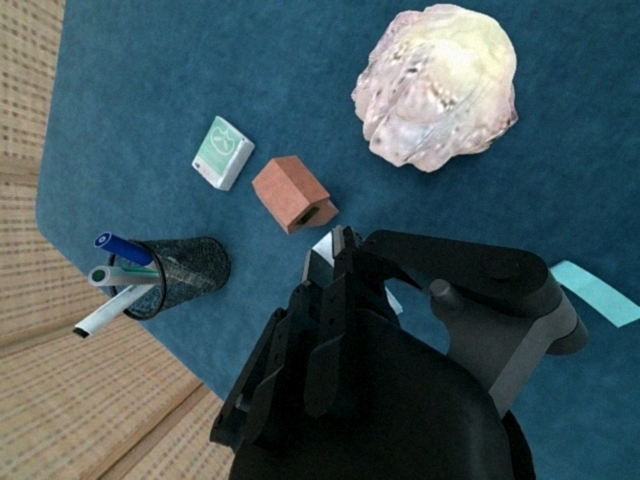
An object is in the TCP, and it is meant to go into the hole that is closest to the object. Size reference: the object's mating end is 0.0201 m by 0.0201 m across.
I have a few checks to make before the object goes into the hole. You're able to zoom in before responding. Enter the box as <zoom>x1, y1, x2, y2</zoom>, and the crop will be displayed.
<zoom>260, 170, 360, 270</zoom>
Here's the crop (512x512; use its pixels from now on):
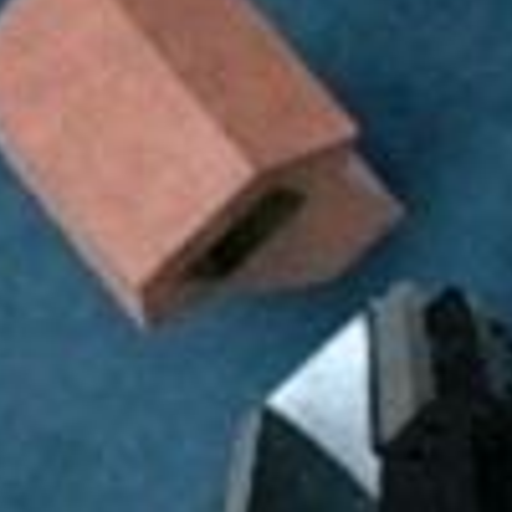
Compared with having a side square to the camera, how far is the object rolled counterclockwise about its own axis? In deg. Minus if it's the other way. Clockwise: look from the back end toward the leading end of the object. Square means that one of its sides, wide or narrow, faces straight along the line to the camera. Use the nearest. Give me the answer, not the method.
+20
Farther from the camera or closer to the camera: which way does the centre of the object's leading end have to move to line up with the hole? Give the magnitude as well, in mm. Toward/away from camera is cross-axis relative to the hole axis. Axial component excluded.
Unclear from this view: probably between 2.0 mm farther and 15.0 mm farther. I'd look again from closer, or from another side.
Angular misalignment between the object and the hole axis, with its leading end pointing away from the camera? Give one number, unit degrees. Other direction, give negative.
0
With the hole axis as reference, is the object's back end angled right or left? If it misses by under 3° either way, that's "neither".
neither
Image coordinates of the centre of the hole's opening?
(247, 236)
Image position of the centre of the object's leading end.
(331, 338)
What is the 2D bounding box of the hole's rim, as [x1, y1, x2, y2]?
[175, 187, 313, 279]
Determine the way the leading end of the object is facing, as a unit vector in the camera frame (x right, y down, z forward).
[-0.63, -0.77, 0.13]
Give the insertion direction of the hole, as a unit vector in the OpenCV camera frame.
[-0.63, -0.77, 0.13]
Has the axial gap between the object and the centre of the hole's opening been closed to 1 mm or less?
No
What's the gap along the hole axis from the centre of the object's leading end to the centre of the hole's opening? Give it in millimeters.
22.4 mm
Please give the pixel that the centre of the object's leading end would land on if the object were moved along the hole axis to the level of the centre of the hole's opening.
(238, 224)
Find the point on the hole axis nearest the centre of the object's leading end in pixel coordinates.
(336, 344)
